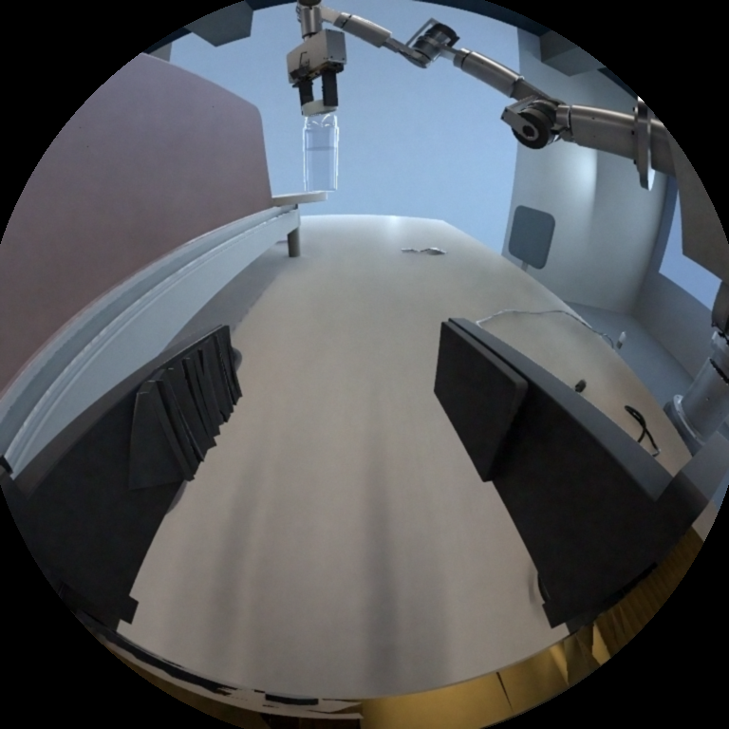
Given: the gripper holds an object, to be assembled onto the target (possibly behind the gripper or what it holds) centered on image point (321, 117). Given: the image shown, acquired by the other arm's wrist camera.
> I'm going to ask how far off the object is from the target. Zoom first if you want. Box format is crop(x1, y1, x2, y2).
crop(270, 50, 370, 150)
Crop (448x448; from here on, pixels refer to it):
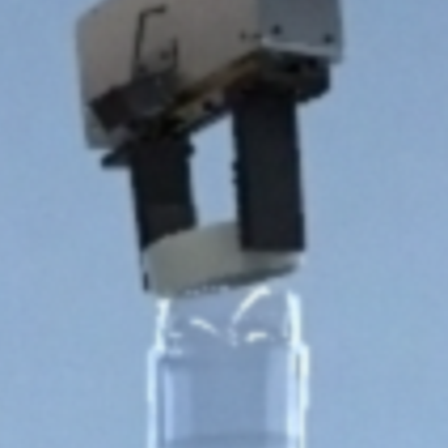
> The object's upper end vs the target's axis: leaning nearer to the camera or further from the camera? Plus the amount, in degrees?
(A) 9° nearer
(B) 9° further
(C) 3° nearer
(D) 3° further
A
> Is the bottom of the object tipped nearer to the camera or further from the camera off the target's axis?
further
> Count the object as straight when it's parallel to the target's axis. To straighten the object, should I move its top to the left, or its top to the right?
Top to the right
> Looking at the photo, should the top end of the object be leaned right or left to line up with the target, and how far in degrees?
Right, 13°
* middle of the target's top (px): x=229, y=304
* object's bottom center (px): x=228, y=283
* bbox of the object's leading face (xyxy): [153, 264, 304, 302]
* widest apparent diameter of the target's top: 143 px
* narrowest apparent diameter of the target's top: 32 px
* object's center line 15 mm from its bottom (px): x=222, y=255
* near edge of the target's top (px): x=229, y=287
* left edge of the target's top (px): x=157, y=307
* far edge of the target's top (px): x=229, y=319
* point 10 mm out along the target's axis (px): x=229, y=285
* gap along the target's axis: 11.5 mm
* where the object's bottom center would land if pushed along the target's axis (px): x=228, y=304
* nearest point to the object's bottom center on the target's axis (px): x=229, y=282
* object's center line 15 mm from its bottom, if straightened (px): x=229, y=255
